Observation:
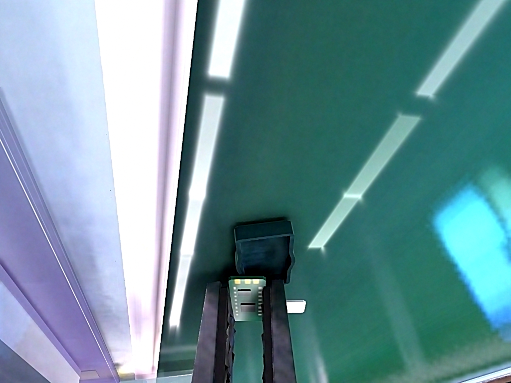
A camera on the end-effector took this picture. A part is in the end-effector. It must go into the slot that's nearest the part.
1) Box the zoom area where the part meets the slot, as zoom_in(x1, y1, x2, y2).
zoom_in(170, 190, 330, 350)
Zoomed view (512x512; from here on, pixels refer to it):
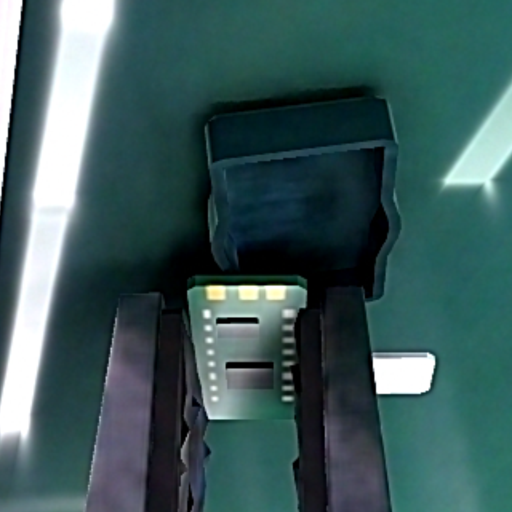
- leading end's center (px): (249, 347)

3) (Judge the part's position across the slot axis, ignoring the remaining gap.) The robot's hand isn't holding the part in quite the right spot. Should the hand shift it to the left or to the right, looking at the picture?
It should shift it to the right.

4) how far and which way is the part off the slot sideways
6.8 mm left

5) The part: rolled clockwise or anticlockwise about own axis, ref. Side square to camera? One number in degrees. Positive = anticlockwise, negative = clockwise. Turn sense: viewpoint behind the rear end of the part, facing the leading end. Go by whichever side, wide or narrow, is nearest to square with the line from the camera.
1
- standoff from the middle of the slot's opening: 2.4 mm

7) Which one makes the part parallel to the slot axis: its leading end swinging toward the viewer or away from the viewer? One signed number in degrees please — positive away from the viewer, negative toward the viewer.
-7

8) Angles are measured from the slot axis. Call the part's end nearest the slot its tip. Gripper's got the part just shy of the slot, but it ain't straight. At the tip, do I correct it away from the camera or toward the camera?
Toward

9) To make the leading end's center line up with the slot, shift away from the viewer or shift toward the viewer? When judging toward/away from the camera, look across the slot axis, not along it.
toward

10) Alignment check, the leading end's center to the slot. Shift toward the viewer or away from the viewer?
toward
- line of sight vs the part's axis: 63°

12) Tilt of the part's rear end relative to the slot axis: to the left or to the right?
left

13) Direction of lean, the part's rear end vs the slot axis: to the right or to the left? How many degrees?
left, 7°
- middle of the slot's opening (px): (306, 238)
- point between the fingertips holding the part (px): (248, 357)
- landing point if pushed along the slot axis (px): (246, 324)
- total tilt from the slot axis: 10°
